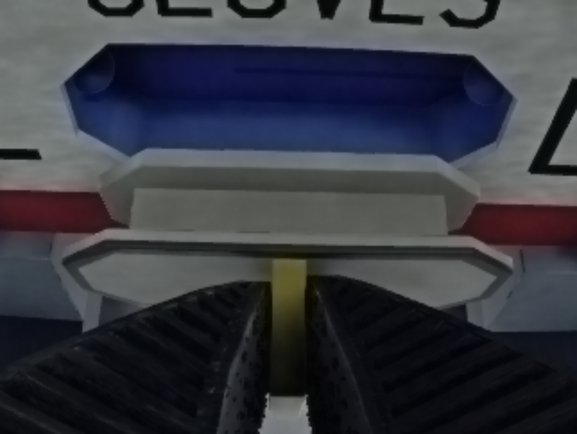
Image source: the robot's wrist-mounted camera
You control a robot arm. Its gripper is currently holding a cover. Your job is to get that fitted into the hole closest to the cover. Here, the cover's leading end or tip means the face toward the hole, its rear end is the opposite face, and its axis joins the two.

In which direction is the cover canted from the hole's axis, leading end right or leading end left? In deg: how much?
0 degrees
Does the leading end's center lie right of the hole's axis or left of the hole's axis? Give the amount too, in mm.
right, 0.5 mm
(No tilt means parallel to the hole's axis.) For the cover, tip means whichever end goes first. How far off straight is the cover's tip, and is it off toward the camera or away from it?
8°, toward the camera
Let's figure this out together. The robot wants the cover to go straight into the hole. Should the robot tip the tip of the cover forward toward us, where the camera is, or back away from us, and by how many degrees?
Back away from us, 8 degrees.
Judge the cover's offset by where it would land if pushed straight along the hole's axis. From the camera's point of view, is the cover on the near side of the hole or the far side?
The far side.
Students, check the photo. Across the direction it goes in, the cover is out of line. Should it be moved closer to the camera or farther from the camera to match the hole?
Closer
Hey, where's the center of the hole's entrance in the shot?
(286, 116)
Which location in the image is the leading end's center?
(289, 193)
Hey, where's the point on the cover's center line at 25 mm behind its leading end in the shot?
(286, 377)
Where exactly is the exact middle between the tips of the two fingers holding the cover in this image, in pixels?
(287, 319)
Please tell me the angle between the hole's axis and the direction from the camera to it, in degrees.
51 degrees
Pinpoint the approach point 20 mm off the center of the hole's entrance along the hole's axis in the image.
(283, 255)
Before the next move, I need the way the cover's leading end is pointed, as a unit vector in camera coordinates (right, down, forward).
[0.01, -0.91, 0.42]
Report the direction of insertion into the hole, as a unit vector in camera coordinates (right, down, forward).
[0.01, -0.84, 0.55]
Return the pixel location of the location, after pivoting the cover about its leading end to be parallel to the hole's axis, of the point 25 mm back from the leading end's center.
(285, 369)
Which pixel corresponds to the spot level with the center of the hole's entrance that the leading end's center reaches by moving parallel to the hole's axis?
(289, 161)
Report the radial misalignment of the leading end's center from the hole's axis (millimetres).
9.9 mm
